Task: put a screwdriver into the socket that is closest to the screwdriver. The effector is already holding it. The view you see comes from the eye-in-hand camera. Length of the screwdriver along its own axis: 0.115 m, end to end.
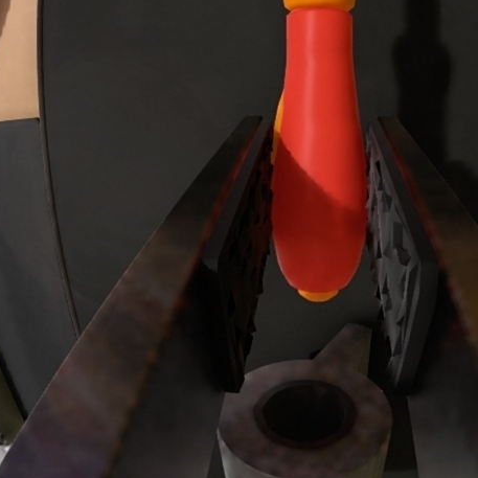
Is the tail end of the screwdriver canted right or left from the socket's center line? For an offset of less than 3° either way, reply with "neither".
neither

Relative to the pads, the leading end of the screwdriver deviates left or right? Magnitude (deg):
0°
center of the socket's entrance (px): (304, 411)
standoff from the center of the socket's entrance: 41 mm
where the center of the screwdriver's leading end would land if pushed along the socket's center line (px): (315, 418)
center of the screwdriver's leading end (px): (318, 297)

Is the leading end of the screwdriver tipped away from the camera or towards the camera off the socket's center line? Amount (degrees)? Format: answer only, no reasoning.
0°
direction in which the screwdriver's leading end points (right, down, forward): [0.01, 0.97, 0.25]
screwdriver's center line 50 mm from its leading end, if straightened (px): (319, 73)
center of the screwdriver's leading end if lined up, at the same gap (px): (304, 291)

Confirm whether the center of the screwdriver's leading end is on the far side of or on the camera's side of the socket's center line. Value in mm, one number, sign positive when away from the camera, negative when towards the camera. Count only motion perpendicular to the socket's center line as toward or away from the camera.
-3

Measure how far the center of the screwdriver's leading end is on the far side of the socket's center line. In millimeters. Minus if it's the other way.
-3
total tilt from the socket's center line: 0°
